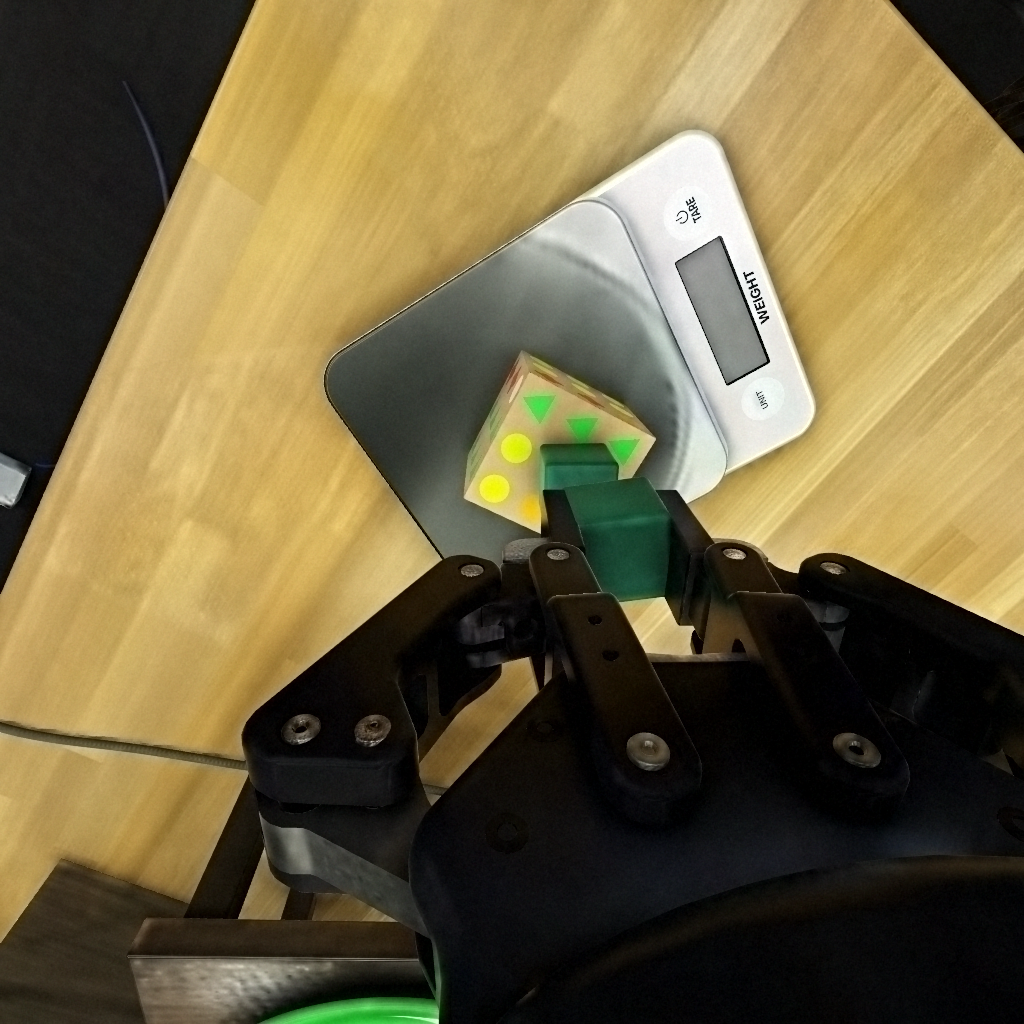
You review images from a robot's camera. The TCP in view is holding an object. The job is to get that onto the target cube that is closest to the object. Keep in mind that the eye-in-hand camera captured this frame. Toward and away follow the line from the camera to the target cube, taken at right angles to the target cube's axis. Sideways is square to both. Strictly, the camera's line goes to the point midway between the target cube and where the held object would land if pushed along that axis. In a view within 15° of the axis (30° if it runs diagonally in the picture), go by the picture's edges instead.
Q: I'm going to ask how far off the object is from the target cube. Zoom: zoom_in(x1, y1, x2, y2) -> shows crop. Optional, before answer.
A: zoom_in(490, 390, 710, 610)
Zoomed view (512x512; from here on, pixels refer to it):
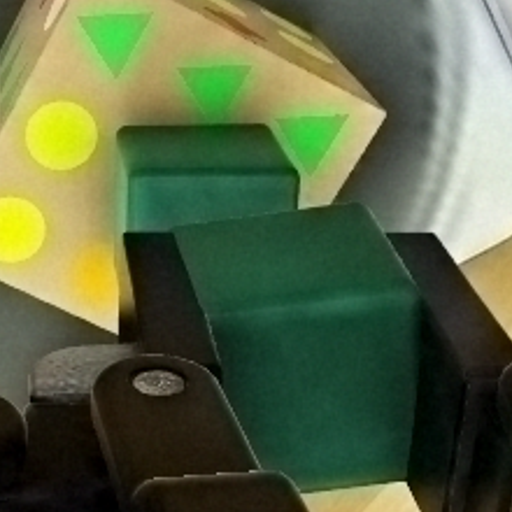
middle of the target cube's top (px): [212, 253]
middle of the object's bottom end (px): [270, 300]
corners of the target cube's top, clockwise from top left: [129, 174], [302, 171], [290, 328], [126, 331]
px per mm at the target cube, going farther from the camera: 6.1
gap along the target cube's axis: 30.8 mm
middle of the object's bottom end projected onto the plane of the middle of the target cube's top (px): [231, 215]
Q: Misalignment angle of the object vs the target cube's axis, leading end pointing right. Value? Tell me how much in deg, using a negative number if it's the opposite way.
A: 1
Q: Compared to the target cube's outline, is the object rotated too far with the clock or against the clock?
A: against
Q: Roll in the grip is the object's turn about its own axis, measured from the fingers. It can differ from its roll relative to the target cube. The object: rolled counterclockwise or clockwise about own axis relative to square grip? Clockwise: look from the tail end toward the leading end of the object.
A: counterclockwise
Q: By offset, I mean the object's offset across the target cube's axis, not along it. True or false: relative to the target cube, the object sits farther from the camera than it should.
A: False
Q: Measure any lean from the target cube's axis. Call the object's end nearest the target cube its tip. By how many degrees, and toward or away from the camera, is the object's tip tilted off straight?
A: 2 degrees, toward the camera.
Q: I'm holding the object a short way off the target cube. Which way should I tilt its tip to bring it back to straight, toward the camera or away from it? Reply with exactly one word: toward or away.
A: away
